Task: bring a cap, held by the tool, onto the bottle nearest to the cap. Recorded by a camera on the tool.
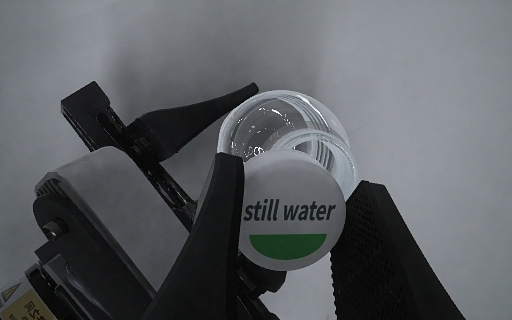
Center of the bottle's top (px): (315, 177)
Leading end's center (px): (280, 202)
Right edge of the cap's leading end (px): (334, 200)
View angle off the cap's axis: 23.0 deg
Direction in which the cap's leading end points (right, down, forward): [-0.15, -0.25, 0.96]
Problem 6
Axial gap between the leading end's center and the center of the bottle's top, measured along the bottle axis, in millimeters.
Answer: Hard to tell when looking along the axis: roughly 0 to 6 mm. A side view would help.
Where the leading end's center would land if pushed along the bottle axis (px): (278, 200)
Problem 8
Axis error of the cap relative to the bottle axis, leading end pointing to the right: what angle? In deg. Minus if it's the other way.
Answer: -4.7
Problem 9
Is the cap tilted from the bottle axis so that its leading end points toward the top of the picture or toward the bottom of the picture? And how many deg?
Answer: 8.8 deg up
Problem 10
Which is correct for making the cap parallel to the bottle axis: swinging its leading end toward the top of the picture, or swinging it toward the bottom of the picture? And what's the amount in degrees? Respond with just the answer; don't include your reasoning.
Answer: 8.8 deg down
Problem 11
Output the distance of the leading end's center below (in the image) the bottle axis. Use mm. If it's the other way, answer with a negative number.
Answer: 6.5
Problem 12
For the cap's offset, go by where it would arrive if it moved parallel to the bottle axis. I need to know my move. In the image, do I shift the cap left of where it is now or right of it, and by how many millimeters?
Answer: Right of it, 10.7 mm
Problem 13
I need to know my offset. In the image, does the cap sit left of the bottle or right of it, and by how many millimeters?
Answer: Left of it, 10.7 mm
